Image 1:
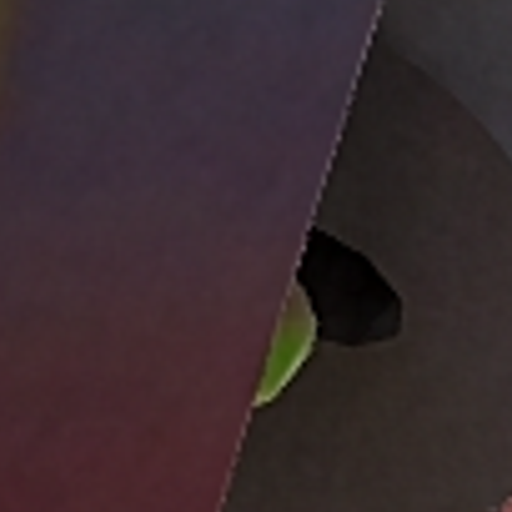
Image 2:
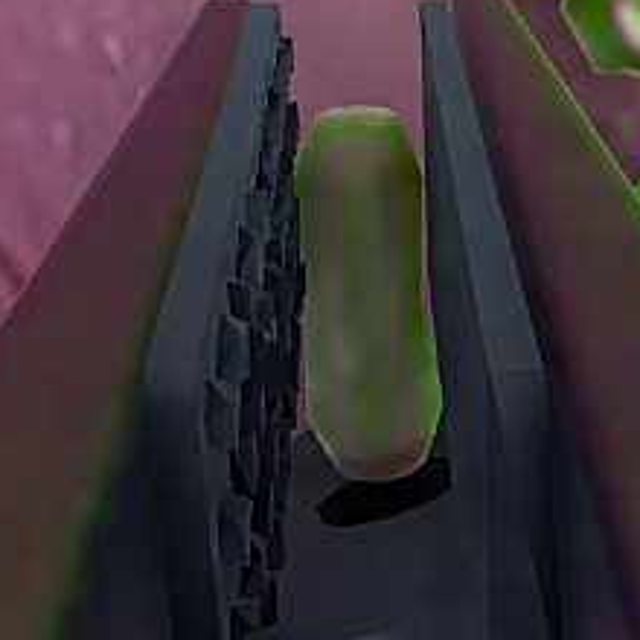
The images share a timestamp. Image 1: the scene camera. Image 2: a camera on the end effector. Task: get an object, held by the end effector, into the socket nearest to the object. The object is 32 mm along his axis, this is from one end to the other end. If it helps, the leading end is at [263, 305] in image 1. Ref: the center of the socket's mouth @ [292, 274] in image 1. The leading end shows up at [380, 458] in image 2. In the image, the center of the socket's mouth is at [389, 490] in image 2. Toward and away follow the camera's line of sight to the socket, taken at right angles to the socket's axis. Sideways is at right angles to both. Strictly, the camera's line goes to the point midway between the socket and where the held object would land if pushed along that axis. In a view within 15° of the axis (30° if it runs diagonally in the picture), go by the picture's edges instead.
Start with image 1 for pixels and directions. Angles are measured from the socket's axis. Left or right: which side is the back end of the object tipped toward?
Left
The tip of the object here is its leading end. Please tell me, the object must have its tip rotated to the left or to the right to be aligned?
To the left.
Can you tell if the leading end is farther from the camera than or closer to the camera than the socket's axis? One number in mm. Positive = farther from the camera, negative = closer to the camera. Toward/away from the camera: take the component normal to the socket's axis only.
0.4
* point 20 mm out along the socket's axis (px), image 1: [111, 472]
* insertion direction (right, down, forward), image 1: [0.55, -0.58, 0.60]
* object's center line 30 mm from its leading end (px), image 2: [340, 139]
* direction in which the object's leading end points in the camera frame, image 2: [0.13, 0.94, 0.31]
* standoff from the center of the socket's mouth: 2.9 mm
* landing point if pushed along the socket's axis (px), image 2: [392, 487]
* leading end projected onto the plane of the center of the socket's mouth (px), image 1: [288, 278]
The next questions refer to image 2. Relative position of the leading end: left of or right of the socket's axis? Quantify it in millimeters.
right, 0.3 mm
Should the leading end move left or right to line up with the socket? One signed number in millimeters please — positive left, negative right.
0.3
